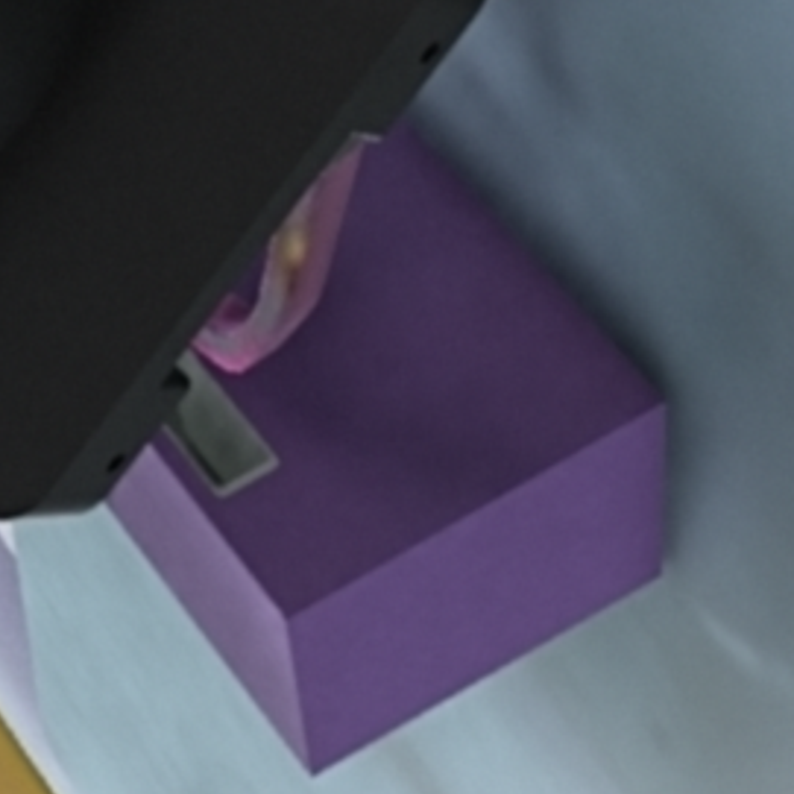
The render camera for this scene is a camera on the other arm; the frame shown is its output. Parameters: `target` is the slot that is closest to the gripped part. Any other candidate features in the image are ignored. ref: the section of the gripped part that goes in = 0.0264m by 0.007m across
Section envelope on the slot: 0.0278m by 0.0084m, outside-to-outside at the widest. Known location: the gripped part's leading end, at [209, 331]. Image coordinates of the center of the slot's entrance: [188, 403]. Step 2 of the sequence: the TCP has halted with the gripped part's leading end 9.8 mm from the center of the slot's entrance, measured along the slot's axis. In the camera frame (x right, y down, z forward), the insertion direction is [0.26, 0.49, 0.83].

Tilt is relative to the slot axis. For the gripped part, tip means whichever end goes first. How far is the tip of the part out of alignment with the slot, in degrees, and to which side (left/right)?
16 degrees, left
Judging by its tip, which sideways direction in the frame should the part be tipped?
Right
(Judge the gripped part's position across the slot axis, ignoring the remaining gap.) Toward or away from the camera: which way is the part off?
Away from the camera
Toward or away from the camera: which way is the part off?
Away from the camera
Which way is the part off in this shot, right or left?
It's off to the right.
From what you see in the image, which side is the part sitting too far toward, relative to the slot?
The right
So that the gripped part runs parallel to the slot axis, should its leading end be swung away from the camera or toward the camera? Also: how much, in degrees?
Away, 5 degrees
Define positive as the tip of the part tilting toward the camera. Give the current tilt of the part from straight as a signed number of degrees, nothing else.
5
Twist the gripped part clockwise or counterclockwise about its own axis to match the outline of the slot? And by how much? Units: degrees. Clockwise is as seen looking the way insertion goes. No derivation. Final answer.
Clockwise, 13 degrees
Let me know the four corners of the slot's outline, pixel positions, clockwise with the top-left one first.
[107, 350], [161, 319], [273, 458], [217, 490]
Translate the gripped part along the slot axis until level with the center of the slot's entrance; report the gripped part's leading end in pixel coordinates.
[217, 375]
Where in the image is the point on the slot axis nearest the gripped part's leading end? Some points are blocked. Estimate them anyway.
[180, 360]
